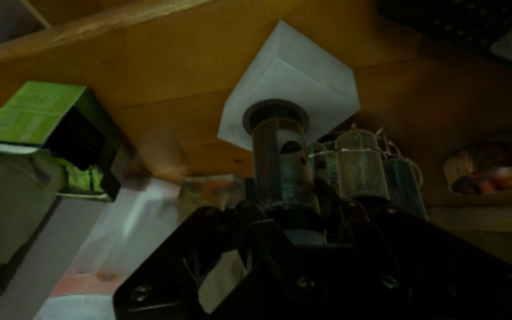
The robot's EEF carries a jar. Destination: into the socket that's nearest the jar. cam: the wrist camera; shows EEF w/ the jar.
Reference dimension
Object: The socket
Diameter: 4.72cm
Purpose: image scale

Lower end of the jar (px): [277, 134]
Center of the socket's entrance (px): [275, 124]
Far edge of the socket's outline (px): [274, 141]
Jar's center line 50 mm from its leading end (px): [283, 185]
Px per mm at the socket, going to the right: 1.1
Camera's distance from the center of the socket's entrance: 21.1 cm
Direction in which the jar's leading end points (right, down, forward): [-0.03, -0.80, 0.60]
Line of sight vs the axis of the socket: 48°

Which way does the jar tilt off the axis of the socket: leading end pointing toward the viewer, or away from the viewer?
Away

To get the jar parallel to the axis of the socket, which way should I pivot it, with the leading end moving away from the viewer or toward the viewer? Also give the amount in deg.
Toward, 3°

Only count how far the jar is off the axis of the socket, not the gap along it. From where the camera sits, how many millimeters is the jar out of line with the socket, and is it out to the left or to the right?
2.2 mm, to the right

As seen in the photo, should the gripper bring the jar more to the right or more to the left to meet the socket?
It should bring it more to the left.

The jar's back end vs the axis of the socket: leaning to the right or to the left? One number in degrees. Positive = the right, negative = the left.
7

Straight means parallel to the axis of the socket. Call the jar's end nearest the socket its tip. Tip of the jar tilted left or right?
Left

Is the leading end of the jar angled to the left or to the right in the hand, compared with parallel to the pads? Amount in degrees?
0°
